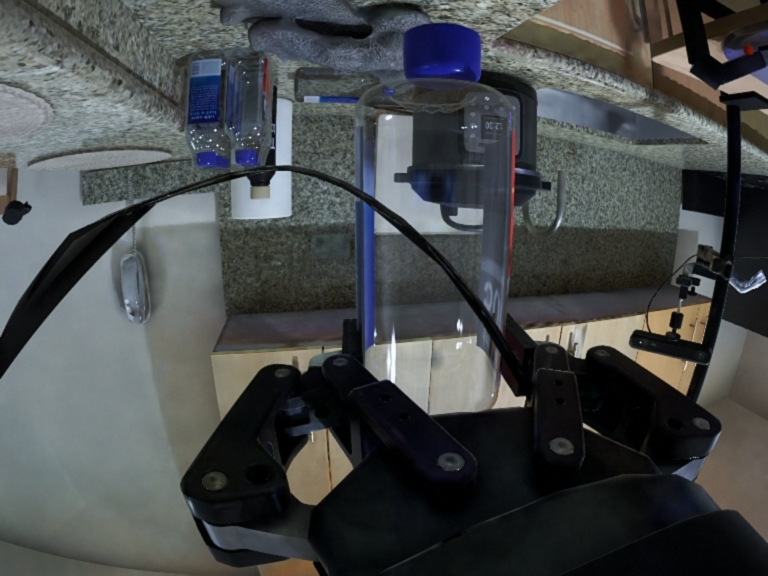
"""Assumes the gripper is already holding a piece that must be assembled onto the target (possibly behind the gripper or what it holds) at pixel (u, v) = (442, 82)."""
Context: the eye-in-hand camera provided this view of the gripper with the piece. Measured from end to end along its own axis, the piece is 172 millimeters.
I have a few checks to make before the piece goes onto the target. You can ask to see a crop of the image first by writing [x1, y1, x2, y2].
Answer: [300, 40, 620, 360]
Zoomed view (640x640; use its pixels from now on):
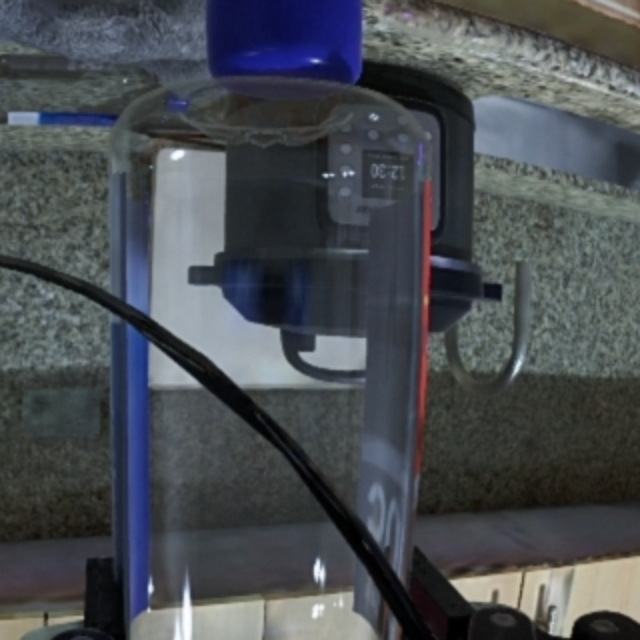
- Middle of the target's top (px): (284, 85)
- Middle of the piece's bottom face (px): (265, 106)
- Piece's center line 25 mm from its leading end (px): (265, 223)
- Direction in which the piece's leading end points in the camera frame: [0.00, -0.97, -0.25]
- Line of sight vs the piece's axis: 75 deg
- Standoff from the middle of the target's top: 3 mm
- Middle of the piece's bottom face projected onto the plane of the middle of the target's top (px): (265, 92)
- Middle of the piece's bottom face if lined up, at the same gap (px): (284, 99)
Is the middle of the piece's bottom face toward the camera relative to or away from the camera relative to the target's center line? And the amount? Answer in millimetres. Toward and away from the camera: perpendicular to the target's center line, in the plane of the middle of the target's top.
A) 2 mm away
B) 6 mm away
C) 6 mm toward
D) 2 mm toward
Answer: B
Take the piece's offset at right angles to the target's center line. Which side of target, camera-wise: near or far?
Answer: Far.
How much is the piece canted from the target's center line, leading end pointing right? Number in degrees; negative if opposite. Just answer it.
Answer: -1
